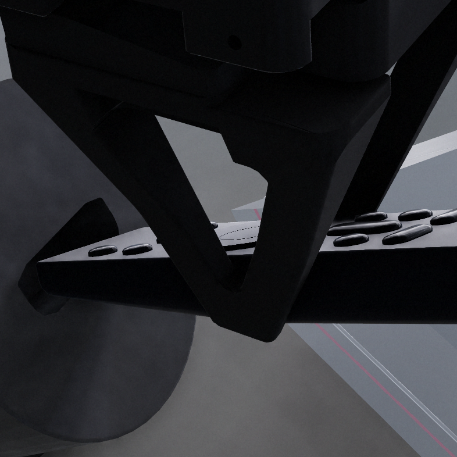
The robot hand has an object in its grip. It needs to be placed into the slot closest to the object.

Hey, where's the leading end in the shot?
(92, 262)

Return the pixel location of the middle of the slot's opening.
(71, 256)

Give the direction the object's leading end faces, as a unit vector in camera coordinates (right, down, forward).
[-0.70, -0.01, 0.71]

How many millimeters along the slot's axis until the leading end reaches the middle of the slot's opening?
4.9 mm

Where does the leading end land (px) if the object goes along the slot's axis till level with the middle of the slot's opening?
(78, 266)

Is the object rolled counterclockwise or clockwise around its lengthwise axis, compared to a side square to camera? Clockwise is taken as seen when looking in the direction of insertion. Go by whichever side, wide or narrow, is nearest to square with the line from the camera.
counterclockwise

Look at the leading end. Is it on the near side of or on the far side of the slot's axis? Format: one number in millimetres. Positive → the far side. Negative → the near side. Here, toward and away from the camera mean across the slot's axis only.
1.2

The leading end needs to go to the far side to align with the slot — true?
no

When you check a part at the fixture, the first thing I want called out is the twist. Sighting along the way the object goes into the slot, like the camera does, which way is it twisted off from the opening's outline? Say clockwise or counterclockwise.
clockwise

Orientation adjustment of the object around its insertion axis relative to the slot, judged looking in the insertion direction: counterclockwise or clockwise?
counterclockwise

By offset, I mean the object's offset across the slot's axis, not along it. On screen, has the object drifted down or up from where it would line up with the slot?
Down

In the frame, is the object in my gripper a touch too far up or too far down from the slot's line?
down

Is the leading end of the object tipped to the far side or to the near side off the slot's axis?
far side

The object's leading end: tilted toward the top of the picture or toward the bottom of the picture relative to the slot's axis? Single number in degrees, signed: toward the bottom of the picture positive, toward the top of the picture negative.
-11.4

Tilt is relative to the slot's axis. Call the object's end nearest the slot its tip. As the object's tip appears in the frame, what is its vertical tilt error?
Tip tilted up
